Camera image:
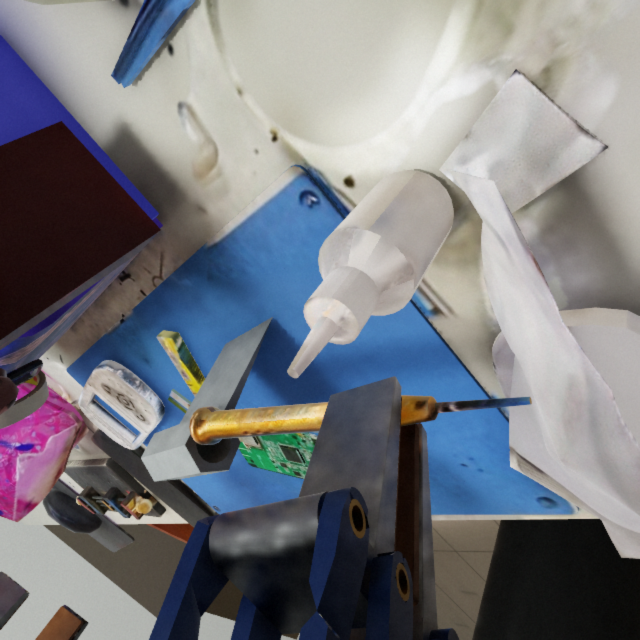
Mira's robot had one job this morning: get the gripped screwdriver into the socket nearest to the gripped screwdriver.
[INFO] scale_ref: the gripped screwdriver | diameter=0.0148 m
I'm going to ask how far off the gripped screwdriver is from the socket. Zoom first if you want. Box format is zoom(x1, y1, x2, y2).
zoom(120, 300, 330, 510)
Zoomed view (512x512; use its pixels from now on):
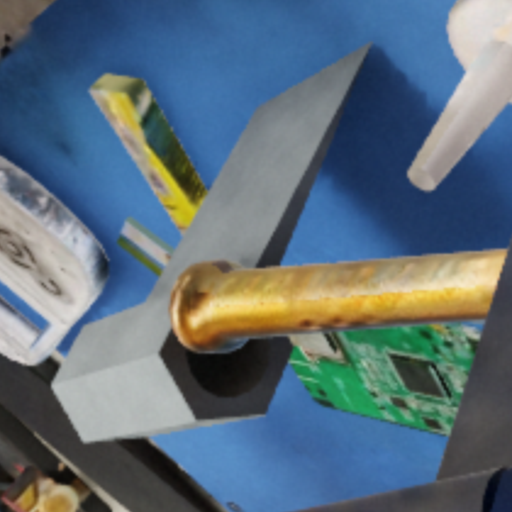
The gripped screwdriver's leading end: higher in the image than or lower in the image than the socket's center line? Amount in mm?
Higher, 8.3 mm
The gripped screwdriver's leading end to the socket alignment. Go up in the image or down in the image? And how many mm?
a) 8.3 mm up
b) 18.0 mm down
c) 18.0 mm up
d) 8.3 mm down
d
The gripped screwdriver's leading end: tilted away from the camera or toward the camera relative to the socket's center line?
Toward
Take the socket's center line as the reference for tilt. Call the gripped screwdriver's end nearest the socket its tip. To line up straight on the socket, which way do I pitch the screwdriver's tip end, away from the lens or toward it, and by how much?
Away from the lens, 13°
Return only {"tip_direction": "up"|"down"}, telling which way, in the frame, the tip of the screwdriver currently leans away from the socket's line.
{"tip_direction": "up"}
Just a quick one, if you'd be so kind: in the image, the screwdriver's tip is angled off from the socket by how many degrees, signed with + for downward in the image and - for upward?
-9°
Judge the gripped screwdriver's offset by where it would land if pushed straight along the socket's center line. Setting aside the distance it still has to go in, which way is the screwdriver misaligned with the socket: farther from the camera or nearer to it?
Nearer
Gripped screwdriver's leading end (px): (200, 307)
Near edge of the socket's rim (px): (187, 363)
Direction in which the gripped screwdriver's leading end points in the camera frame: [-0.80, 0.18, 0.58]
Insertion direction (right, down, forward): [-0.62, 0.31, 0.72]
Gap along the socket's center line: 3.9 mm
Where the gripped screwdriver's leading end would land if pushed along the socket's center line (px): (189, 310)
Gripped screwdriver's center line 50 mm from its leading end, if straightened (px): (362, 251)
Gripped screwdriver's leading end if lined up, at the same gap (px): (239, 347)
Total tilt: 16°
